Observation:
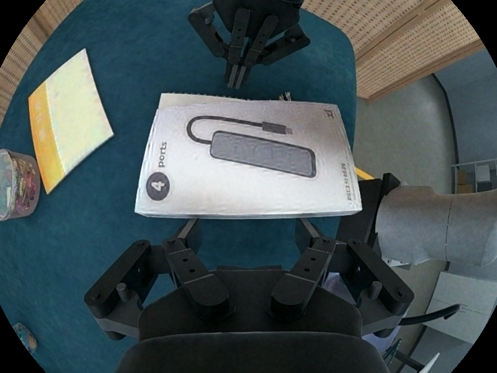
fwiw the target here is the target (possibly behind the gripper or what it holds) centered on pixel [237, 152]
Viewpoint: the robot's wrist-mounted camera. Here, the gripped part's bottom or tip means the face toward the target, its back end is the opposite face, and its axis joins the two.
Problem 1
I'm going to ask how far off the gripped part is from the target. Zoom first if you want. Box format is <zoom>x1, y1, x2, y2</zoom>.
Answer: <zoom>80, 0, 390, 310</zoom>
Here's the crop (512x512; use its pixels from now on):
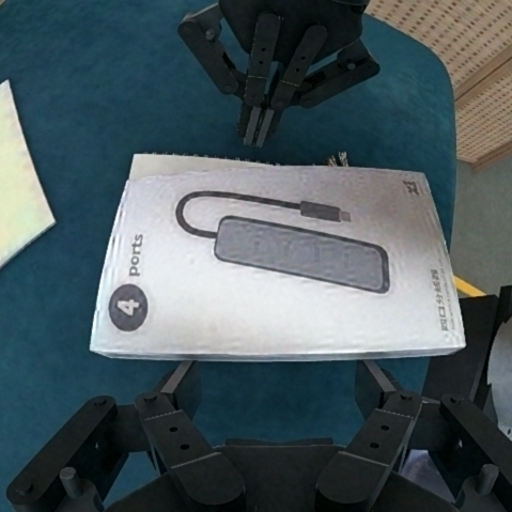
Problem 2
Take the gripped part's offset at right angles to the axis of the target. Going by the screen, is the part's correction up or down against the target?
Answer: The correction is up on the screen.
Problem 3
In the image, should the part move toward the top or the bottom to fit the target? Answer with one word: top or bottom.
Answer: top
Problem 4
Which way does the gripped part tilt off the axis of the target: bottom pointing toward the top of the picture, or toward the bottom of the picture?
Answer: Down
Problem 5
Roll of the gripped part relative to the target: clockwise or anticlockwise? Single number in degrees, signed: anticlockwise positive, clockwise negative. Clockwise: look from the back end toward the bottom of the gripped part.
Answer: +1
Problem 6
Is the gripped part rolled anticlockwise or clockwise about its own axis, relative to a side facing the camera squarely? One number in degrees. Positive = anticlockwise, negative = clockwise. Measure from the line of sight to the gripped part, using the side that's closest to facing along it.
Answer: -1
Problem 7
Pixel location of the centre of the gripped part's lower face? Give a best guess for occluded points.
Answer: [280, 263]
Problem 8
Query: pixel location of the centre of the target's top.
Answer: [259, 251]
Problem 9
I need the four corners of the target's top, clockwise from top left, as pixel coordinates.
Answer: [134, 153], [378, 185], [380, 353], [109, 346]
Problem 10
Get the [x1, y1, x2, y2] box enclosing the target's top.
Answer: [109, 153, 380, 353]
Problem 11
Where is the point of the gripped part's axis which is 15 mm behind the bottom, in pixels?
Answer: [279, 250]
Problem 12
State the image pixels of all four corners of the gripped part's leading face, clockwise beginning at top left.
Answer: [139, 198], [420, 193], [453, 354], [109, 357]
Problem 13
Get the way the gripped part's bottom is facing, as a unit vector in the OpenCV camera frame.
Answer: [0.02, 0.32, 0.95]
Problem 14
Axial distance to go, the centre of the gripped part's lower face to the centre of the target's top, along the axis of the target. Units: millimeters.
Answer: Unclear at this size: probably 44 to 68 mm. A closer look would settle it.
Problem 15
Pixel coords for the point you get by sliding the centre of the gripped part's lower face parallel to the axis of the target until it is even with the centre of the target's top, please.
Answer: [261, 277]
